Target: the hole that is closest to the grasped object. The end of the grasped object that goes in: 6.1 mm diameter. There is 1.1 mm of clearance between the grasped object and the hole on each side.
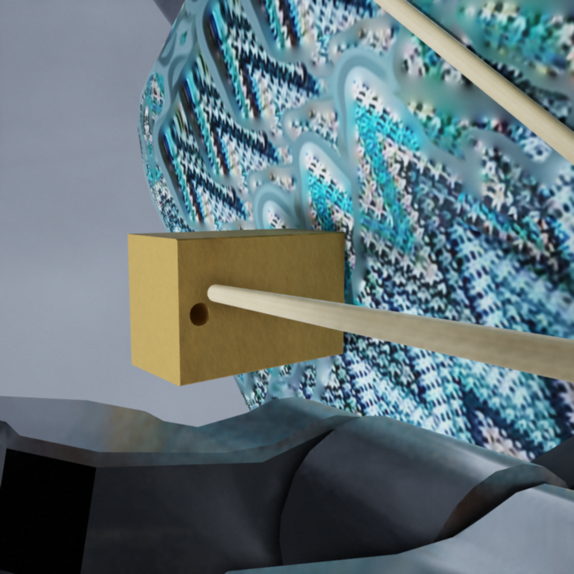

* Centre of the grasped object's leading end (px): (214, 292)
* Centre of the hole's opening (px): (199, 314)
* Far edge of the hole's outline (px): (209, 316)
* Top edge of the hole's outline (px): (202, 302)
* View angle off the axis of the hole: 32°
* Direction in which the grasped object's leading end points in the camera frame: [-0.50, -0.07, 0.86]
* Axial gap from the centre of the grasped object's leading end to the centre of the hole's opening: 10 mm
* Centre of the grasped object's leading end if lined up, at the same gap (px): (214, 318)
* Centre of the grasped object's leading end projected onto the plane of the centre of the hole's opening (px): (199, 289)
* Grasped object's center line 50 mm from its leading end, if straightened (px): (307, 312)
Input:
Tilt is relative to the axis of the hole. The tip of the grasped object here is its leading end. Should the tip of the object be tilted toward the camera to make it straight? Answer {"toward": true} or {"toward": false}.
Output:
{"toward": true}
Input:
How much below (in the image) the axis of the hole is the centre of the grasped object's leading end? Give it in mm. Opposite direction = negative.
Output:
-9
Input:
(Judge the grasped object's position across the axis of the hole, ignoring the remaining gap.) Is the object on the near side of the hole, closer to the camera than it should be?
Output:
Yes
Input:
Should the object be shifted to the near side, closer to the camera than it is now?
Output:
No
